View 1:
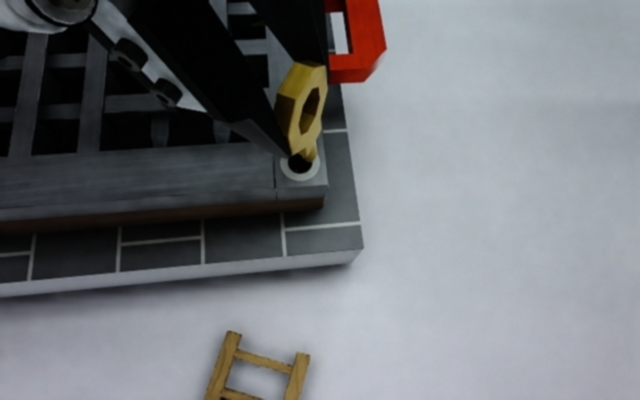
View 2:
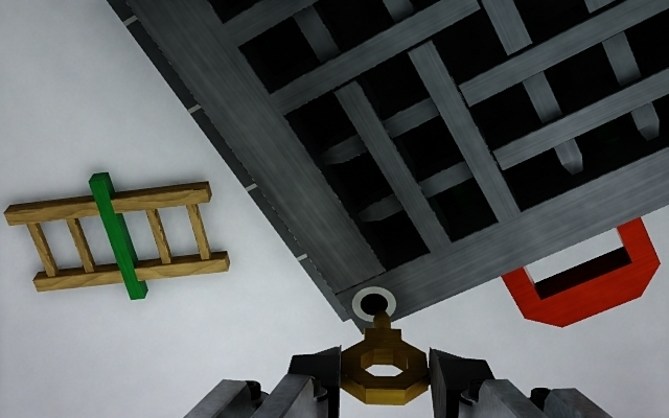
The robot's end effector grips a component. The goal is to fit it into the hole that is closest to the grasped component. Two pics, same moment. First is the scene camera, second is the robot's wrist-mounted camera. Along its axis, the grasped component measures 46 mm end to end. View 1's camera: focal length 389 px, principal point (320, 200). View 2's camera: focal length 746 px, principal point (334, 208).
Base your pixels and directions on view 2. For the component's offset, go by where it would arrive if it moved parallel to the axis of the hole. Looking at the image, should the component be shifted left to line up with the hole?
Yes
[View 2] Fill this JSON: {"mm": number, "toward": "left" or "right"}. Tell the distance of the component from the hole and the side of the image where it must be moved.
{"mm": 2.4, "toward": "left"}
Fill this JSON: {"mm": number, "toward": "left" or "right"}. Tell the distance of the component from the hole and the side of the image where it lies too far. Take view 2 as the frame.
{"mm": 2.4, "toward": "right"}
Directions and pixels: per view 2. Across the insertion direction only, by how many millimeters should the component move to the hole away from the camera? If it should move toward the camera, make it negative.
-3.1 mm
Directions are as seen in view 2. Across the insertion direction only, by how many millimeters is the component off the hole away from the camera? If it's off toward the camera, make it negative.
+3.1 mm
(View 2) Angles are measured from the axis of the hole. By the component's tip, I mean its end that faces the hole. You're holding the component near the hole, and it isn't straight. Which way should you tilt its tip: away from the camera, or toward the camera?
toward
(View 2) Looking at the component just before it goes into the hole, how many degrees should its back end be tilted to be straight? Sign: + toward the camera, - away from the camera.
-7°
